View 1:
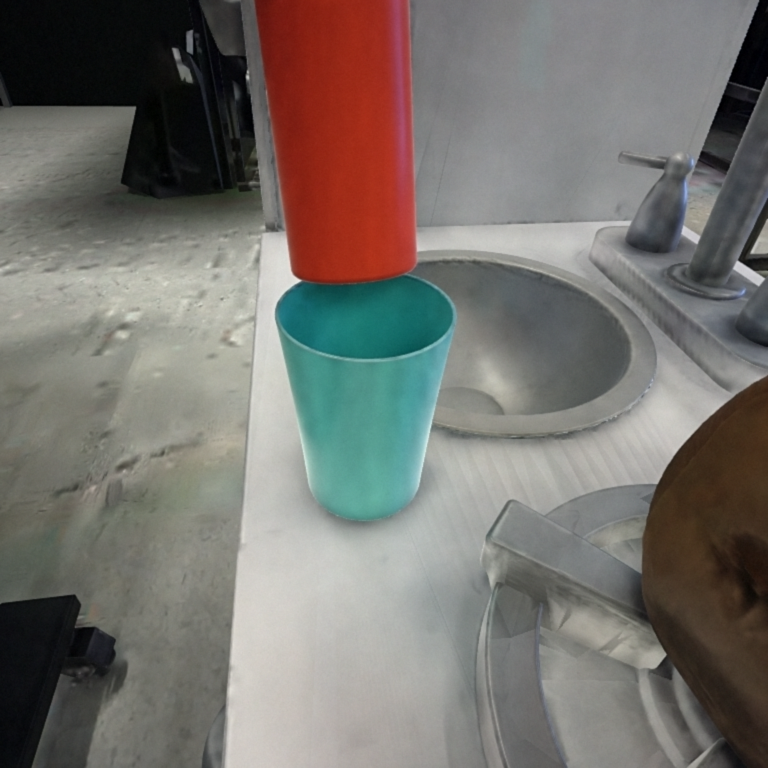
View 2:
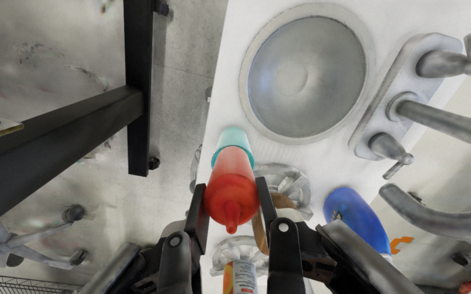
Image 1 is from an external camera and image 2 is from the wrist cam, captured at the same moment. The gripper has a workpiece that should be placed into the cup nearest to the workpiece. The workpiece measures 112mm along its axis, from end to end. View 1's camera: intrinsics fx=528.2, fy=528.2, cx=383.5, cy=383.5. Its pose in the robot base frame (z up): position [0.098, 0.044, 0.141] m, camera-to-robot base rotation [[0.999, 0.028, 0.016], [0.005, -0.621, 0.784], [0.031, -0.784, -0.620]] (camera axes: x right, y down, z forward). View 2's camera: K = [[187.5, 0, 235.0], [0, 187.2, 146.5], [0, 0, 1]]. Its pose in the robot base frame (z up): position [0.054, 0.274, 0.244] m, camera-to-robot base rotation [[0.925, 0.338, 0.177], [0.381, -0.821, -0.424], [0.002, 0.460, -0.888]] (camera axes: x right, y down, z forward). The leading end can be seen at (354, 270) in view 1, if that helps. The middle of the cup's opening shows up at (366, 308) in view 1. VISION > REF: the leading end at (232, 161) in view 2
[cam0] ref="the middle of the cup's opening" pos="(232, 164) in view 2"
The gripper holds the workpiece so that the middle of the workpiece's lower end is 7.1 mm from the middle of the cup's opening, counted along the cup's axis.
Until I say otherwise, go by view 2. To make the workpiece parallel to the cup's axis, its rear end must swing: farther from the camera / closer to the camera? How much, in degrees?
Farther, 15 degrees
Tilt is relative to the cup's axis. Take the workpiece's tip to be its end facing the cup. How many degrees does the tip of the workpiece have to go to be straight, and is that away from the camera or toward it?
15°, toward the camera
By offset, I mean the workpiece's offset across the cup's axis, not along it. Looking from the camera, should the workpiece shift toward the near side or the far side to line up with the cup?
Far side
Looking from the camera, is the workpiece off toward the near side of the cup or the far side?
Near side
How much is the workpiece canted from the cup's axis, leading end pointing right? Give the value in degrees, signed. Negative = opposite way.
0
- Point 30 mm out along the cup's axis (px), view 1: (367, 196)
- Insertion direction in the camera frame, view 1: [-0.03, 0.78, 0.62]
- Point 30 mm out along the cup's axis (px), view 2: (232, 181)
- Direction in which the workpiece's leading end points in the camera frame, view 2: [-0.01, -0.21, 0.98]
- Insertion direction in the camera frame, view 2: [0.00, -0.46, 0.89]
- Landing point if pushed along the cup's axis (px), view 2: (232, 158)
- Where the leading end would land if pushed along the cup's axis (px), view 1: (354, 293)
